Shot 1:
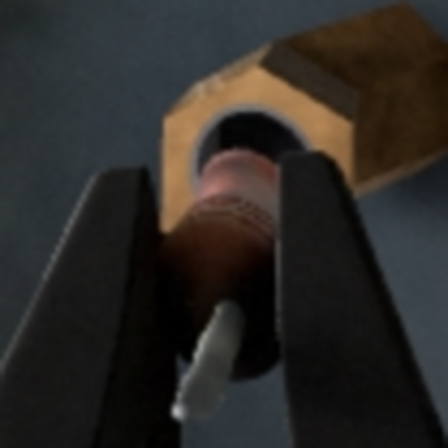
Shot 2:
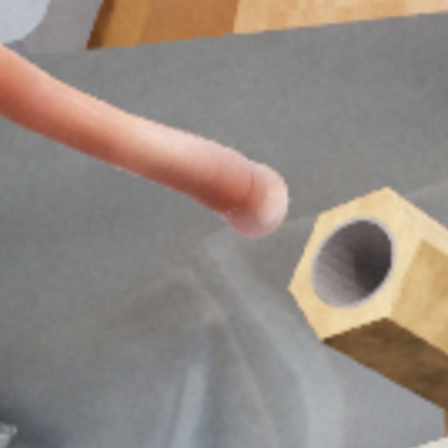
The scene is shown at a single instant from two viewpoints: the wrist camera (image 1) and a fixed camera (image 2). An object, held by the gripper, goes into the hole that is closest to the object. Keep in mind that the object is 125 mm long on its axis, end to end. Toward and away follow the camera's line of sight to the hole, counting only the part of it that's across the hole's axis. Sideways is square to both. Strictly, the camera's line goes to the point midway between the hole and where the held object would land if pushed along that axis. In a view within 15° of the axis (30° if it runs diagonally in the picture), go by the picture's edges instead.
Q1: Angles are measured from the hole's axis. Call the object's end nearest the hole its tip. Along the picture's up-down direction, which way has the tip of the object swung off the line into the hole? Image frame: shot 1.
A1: Downward

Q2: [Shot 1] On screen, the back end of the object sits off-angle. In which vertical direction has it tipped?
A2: Up

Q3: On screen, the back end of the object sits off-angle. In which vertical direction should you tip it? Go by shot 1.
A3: Down

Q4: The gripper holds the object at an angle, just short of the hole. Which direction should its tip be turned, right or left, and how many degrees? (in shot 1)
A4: Right, 3 degrees
